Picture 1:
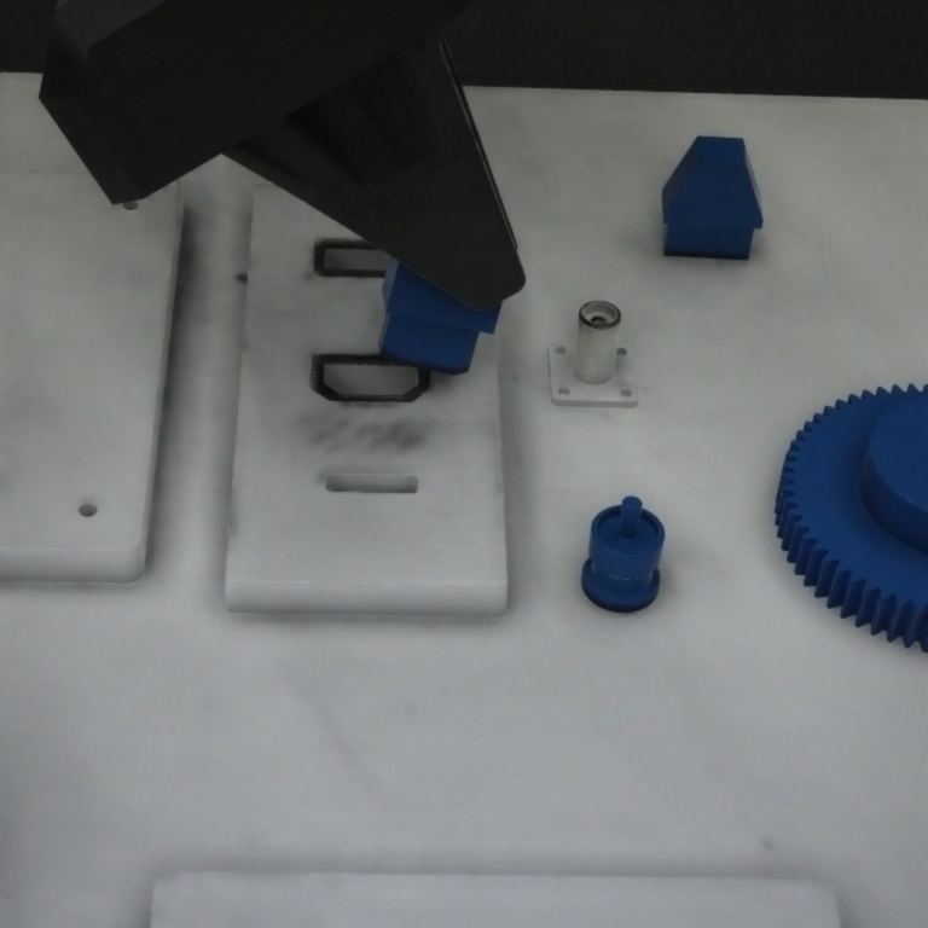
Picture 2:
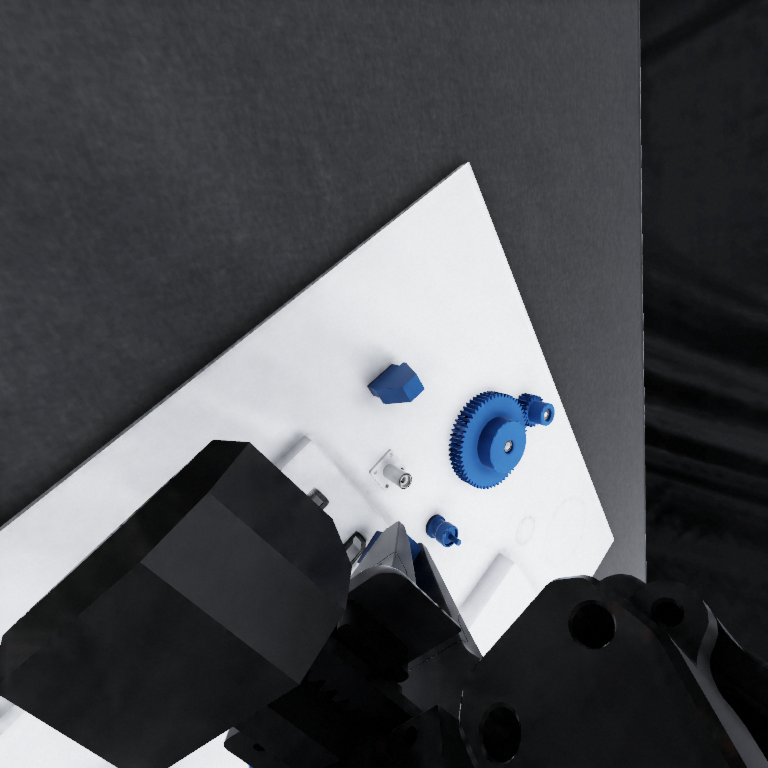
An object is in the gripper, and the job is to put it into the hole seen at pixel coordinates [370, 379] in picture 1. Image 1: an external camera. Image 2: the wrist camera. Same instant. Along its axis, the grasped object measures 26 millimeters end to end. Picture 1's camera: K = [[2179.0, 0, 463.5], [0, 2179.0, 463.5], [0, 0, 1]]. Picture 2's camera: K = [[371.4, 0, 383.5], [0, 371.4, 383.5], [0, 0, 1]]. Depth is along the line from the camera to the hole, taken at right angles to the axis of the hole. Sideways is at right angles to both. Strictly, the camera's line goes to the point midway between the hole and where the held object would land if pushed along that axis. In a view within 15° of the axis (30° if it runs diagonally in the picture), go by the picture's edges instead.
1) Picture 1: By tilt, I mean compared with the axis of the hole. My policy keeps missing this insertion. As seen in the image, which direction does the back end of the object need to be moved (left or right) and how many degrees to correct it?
Left, 12 degrees
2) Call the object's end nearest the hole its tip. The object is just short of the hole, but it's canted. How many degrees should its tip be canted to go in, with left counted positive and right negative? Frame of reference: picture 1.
-12°
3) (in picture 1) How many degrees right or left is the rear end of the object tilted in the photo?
12° right.
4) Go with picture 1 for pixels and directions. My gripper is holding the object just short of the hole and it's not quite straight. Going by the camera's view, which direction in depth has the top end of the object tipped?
Away from the camera
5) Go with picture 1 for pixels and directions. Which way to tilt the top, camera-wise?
Toward the camera.
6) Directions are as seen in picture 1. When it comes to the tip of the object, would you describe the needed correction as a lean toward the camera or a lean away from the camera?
Away
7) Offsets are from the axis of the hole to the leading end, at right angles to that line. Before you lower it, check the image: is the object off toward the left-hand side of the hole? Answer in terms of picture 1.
No
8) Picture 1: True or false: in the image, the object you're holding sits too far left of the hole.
False
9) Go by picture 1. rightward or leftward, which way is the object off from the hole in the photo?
rightward
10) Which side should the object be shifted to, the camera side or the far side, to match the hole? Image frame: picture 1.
The far side, 3 mm.
